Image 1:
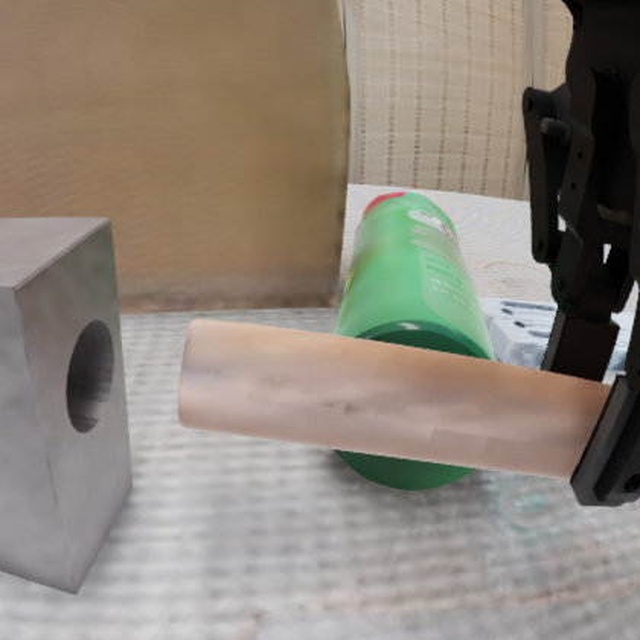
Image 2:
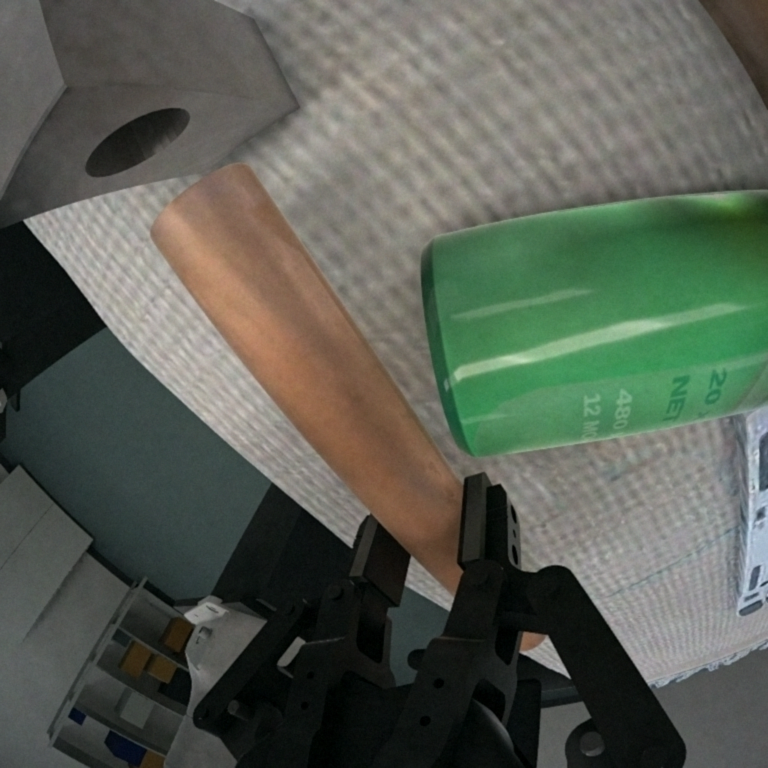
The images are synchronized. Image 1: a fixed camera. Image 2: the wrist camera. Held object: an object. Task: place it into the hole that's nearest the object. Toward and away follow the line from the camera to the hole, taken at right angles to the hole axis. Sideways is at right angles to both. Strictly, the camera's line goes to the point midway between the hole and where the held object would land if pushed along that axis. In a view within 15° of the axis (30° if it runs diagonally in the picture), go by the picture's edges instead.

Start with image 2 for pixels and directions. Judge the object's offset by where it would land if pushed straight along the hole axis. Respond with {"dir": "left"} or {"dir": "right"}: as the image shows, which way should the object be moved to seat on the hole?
{"dir": "left"}

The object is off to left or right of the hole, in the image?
Right

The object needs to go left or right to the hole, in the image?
Left

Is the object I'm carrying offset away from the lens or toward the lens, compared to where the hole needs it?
It's offset toward the lens.

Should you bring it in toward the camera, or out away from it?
Out away from it

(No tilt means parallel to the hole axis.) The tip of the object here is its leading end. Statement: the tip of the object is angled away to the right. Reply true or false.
false

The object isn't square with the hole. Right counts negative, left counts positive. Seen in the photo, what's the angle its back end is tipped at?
-6.8°

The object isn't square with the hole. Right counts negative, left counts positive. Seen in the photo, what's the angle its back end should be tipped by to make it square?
6.8°
